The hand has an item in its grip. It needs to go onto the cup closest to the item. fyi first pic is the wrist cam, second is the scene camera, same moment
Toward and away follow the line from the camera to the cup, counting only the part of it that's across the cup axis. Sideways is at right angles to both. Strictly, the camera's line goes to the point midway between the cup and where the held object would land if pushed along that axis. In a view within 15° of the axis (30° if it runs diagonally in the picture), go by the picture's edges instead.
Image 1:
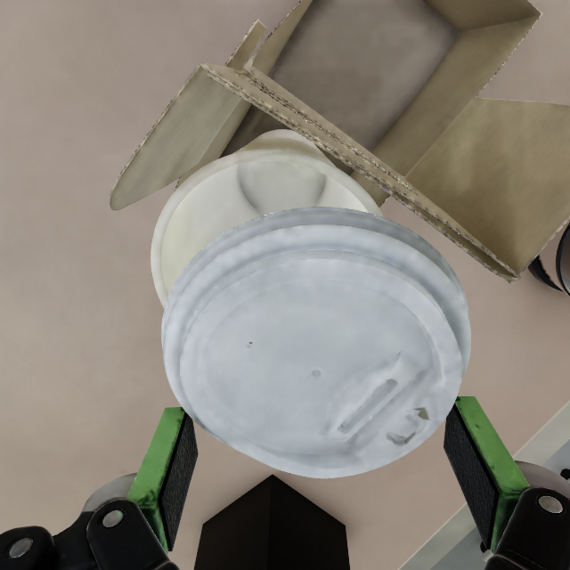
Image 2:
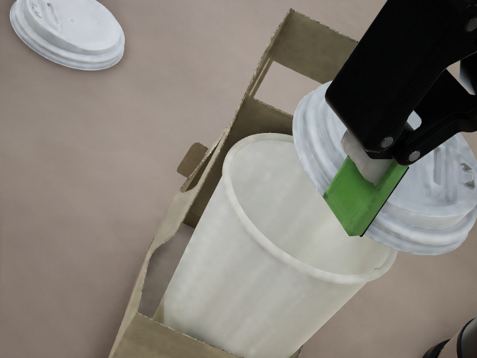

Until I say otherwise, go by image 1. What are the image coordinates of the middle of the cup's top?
(273, 275)
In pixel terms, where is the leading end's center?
(314, 349)
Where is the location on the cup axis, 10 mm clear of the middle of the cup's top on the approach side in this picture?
(272, 288)
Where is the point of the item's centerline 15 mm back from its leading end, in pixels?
(317, 384)
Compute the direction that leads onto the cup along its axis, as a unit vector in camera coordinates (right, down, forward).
[0.01, -0.45, 0.89]
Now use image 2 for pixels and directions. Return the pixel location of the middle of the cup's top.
(314, 200)
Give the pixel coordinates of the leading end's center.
(384, 167)
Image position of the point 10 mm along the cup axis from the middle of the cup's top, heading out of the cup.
(325, 186)
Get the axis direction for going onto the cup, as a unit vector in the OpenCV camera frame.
[-0.43, 0.67, 0.60]
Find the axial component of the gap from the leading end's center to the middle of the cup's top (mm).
33.1 mm
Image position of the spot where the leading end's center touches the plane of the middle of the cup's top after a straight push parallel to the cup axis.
(345, 216)
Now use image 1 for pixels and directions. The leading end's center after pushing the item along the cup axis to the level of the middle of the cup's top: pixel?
(310, 298)
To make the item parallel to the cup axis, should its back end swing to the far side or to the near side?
near side
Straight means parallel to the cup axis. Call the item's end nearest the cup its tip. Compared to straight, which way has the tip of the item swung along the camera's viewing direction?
Toward the camera
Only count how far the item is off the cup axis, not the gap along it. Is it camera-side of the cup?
No.
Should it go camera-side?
Yes.
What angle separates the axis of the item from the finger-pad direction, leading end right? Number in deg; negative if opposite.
-0.5
